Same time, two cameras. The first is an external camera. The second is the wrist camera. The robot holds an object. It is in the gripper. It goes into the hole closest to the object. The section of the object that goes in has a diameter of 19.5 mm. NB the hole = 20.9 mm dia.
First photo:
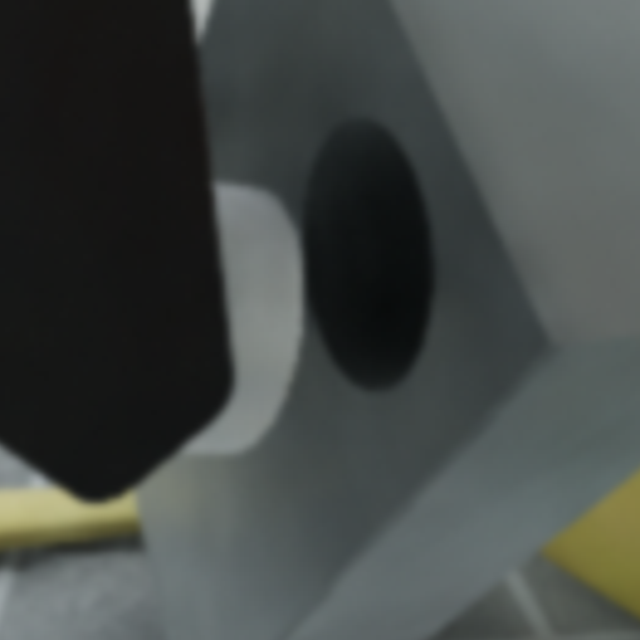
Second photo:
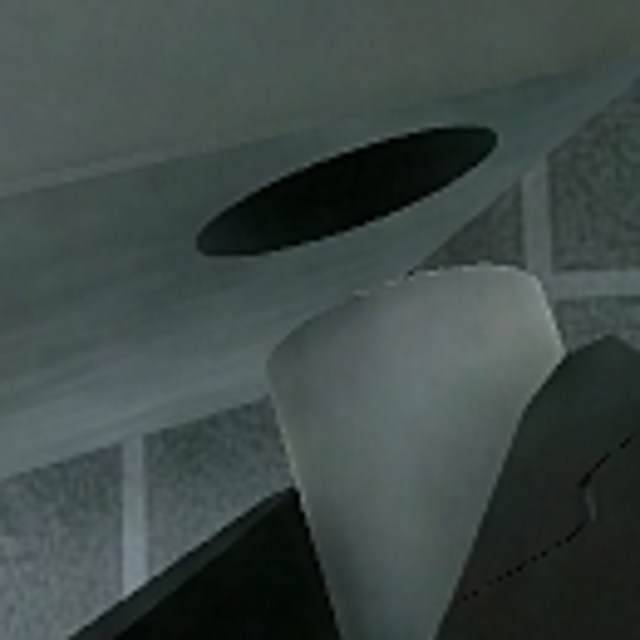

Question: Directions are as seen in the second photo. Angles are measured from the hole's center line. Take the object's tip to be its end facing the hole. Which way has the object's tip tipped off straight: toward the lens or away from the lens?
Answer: Away from the lens, by 10°.
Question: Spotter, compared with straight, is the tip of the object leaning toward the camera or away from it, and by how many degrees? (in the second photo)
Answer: Away from the camera, 10°
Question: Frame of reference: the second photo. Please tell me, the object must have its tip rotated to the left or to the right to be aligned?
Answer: To the left.
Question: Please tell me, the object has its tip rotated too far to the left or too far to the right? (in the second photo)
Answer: Too far to the right.
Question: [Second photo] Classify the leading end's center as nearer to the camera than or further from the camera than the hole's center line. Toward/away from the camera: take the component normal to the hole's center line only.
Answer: Further
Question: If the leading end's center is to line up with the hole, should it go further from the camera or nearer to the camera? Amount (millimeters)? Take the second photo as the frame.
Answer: 4.5 mm nearer
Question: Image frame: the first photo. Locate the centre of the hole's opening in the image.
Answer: x=360, y=254
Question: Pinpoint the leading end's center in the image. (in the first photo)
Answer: x=243, y=318
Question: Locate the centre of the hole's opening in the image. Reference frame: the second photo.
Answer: x=348, y=194
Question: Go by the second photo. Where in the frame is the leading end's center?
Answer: x=403, y=329
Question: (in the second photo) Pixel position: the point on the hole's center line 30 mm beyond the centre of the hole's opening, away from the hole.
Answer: x=512, y=636
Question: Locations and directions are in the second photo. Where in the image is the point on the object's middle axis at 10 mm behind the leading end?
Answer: x=446, y=469
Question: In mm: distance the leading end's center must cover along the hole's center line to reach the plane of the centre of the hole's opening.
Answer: 9.0 mm
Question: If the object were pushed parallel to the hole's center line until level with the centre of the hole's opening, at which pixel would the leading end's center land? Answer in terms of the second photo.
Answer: x=358, y=207
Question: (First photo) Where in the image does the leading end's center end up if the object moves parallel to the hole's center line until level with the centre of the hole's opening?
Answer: x=352, y=307
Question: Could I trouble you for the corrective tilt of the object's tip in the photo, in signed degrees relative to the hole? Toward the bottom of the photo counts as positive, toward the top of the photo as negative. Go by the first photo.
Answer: -10°
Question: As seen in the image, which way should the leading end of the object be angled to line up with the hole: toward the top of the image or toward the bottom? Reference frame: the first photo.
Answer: top
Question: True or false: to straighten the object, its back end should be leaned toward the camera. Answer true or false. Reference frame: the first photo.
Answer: false
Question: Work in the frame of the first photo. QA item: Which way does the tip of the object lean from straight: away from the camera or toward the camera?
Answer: The tip leans 3° away from the camera.
